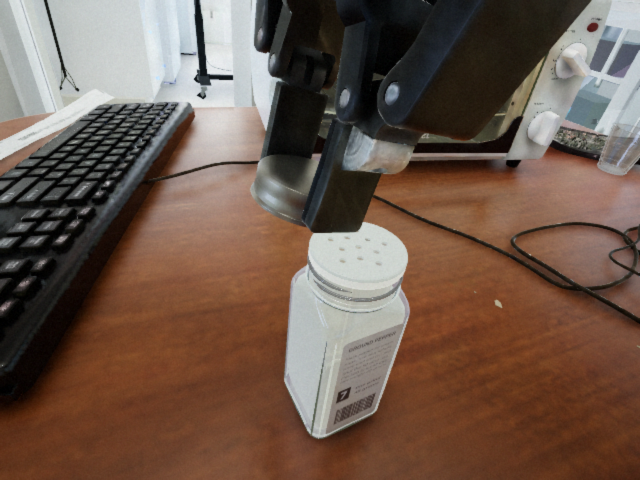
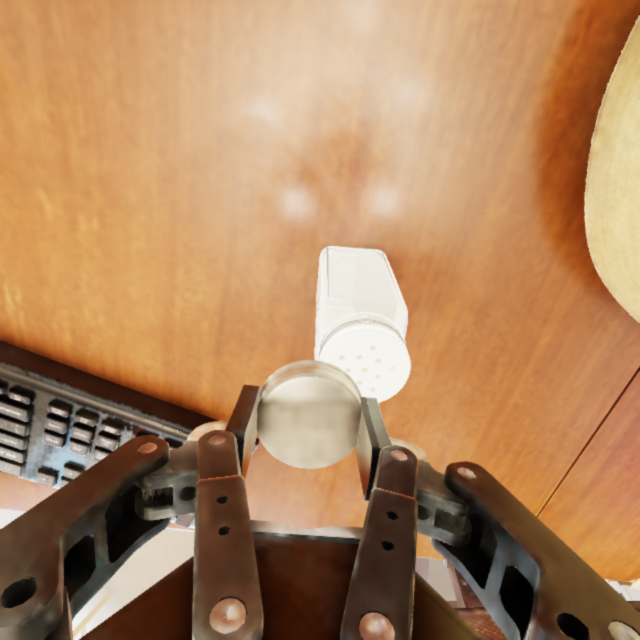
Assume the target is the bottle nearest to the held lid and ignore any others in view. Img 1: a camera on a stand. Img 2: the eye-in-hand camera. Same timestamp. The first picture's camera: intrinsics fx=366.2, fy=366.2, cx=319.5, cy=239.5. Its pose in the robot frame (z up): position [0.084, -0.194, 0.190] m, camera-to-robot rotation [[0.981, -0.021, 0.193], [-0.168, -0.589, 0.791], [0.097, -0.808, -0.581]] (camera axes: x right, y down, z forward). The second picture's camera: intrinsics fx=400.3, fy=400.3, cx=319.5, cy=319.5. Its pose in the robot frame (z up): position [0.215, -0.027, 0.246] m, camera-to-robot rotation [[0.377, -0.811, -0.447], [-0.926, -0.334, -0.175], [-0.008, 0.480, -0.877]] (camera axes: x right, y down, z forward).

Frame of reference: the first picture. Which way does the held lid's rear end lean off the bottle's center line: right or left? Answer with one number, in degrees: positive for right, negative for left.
10
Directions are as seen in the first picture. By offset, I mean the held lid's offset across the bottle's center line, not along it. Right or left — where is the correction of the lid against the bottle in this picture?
Right
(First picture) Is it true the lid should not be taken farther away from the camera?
Yes
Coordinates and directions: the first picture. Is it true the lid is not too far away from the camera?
No
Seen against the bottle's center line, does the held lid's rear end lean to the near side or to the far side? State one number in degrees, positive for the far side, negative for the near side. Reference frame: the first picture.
7
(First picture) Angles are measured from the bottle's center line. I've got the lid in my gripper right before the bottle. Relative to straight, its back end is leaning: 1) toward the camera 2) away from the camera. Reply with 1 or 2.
2
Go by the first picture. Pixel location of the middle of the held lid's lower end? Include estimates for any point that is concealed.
(304,202)
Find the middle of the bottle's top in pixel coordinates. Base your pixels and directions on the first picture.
(358,246)
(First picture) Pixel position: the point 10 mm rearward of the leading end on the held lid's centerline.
(311,179)
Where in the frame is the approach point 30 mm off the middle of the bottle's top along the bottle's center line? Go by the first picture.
(372,178)
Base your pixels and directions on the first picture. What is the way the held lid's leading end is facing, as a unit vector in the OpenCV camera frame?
[-0.28, 0.84, 0.47]
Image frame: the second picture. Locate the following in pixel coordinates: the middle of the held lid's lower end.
(310,408)
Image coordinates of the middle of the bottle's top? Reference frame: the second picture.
(364,370)
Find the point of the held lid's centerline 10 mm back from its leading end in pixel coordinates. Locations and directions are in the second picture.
(309,421)
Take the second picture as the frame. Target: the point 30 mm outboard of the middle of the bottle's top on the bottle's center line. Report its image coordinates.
(372,418)
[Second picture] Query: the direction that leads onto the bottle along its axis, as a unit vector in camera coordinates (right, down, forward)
[0.01, -0.48, 0.88]
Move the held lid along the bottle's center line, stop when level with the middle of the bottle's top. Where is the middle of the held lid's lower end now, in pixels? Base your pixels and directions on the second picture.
(311,392)
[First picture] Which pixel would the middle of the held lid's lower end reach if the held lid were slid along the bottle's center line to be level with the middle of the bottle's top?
(303,223)
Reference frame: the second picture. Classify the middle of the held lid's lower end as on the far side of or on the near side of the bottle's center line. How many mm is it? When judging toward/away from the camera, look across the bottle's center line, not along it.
Far side, 10.8 mm
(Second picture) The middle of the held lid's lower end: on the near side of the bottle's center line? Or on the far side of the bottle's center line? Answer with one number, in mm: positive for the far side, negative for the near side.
10.8
